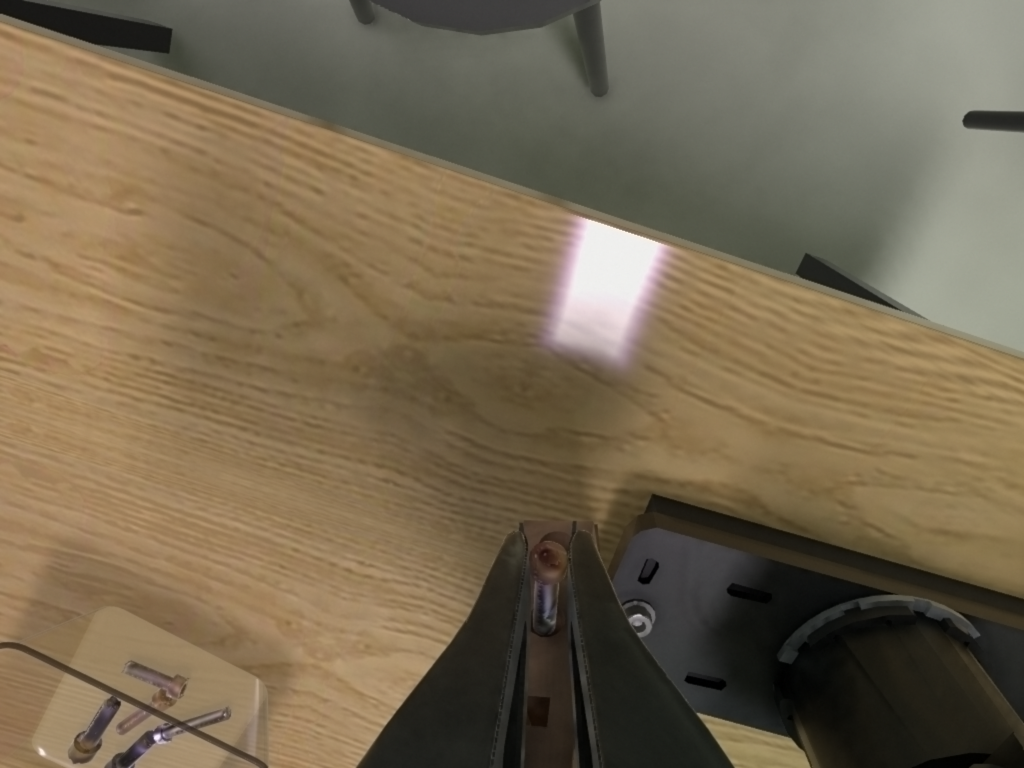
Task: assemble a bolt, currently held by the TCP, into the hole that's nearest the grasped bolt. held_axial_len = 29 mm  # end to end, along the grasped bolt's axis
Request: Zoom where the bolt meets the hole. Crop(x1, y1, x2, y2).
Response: crop(460, 510, 620, 670)
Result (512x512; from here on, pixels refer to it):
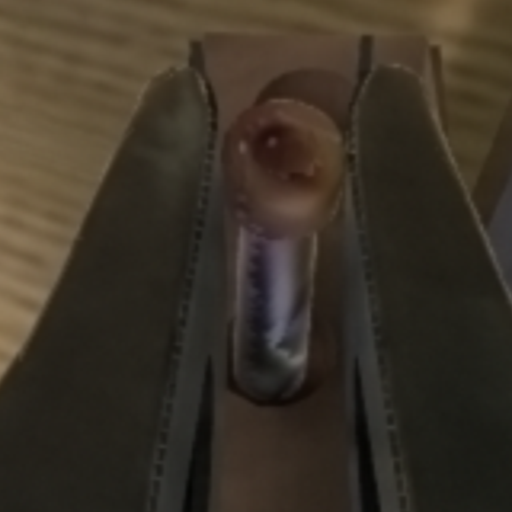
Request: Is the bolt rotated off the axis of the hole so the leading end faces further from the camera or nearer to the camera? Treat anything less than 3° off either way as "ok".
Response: ok
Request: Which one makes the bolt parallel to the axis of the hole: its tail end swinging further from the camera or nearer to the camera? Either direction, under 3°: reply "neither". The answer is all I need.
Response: neither
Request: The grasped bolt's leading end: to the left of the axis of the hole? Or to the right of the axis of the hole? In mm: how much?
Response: 0.8 mm left
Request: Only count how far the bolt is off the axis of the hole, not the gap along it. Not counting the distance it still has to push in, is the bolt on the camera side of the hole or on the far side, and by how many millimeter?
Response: On the camera side, 3.0 mm.
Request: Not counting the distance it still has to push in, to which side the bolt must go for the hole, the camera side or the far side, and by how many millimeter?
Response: To the far side, 3.0 mm.
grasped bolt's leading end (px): (269, 371)
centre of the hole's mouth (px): (275, 351)
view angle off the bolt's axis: 31°
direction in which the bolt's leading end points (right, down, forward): [0.00, 0.76, 0.64]
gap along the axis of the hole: 2.3 mm
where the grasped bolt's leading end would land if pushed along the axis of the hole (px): (273, 387)
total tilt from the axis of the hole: 9°
